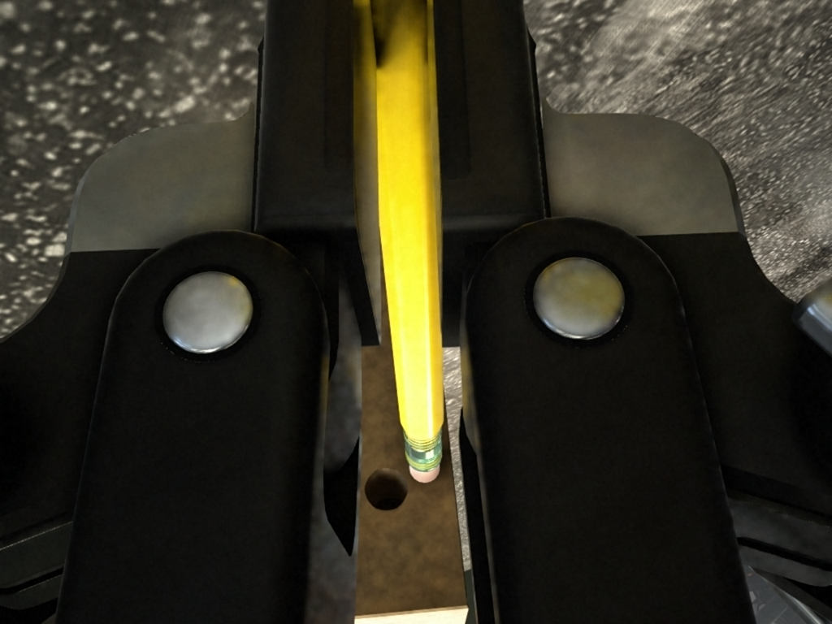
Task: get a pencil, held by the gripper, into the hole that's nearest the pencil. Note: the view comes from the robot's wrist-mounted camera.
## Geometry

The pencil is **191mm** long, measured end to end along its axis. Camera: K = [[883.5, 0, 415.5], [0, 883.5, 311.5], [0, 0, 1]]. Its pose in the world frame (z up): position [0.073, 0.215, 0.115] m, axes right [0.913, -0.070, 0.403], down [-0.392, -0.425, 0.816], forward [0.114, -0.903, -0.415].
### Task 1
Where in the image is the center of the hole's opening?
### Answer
x=386, y=489
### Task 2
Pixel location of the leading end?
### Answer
x=424, y=469
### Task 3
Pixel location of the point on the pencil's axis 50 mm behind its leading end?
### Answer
x=418, y=355
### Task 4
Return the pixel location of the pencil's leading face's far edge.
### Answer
x=423, y=455
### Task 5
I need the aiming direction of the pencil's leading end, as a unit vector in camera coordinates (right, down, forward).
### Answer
[0.03, 0.52, 0.85]
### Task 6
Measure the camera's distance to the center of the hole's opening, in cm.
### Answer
18.9 cm
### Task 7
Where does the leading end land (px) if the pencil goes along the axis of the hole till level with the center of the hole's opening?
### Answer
x=424, y=471
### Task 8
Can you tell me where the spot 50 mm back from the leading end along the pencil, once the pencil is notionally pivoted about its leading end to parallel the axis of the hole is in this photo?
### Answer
x=422, y=379
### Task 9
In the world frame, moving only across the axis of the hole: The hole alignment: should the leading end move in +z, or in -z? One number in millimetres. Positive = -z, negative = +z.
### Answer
0
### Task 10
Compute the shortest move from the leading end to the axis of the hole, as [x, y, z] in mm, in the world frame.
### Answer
[-8.9, 0.5, 0.1]
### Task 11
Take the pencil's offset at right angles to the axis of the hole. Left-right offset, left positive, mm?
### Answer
-8 mm
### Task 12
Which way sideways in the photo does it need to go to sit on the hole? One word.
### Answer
left
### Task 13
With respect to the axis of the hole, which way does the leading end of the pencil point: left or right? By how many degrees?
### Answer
0 degrees
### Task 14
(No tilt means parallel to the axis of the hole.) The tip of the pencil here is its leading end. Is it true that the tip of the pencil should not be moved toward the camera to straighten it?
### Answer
Yes
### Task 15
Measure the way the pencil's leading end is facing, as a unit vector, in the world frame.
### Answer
[-0.08, -0.99, 0.08]
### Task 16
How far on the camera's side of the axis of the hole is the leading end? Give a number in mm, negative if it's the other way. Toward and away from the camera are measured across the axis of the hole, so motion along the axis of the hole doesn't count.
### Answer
-3
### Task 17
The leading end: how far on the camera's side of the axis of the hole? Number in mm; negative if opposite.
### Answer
-3
